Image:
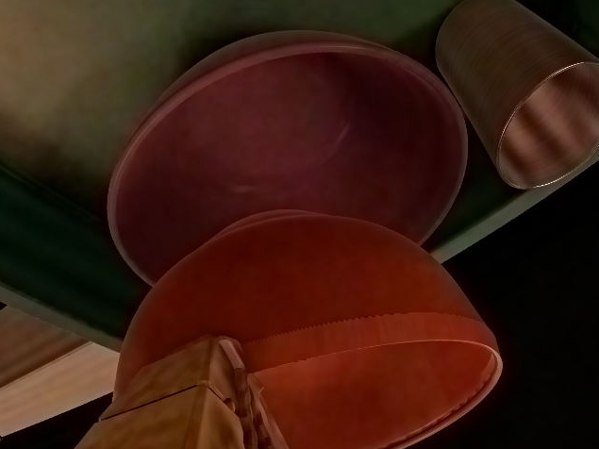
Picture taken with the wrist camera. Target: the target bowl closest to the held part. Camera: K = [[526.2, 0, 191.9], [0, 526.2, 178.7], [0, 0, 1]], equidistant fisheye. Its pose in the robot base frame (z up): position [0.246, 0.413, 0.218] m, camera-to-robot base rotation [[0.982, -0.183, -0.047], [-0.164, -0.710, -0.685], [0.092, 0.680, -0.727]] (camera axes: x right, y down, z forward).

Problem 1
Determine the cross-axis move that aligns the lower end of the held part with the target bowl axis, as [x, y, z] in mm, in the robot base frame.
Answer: [13.4, 19.8, 0.0]
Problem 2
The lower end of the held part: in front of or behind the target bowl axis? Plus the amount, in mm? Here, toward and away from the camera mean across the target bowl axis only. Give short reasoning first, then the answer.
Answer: Leading end at x=272, y=258, target bowl at x=298, y=210
Gap along the axis ≈ 6.7 mm
Pushed straight in, it lands at x=269, y=246
Its miss has a component of 26.2 px away from the viewer
Scale that way ≈ 1.47 px/mm
Offset = 26.2 / 1.47 = 17.8 mm
Answer: 17.8 mm behind
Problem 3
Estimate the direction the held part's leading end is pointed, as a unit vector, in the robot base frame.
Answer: [0.00, 0.01, -1.00]
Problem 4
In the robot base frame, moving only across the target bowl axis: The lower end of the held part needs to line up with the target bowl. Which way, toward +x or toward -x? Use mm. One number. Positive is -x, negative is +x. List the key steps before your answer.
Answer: Move to the right ≈ 16.0 mm, along [0.99, 0.14, 0.00]
Move away from the viewer ≈ -17.8 mm, along [0.14, -0.99, 0.00]
x: 16.0 × 0.99 + -17.8 × 0.14 = 13.3 mm
Answer: -13.3
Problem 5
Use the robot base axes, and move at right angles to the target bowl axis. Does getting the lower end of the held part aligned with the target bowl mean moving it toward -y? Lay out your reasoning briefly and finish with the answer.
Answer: Move to the right ≈ 16.0 mm, along [0.99, 0.14, 0.00]
Move away from the viewer ≈ -17.8 mm, along [0.14, -0.99, 0.00]
y: 16.0 × 0.14 + -17.8 × -0.99 = 19.9 mm
Answer: no
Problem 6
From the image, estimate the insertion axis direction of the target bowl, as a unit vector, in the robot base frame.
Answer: [0.00, 0.00, -1.00]
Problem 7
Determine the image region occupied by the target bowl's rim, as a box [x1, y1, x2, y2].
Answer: [116, 52, 462, 309]
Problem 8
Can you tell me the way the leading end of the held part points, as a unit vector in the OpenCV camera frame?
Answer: [-0.10, -0.69, 0.72]
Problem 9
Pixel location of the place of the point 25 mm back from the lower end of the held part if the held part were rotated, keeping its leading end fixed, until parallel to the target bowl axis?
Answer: x=284, y=305
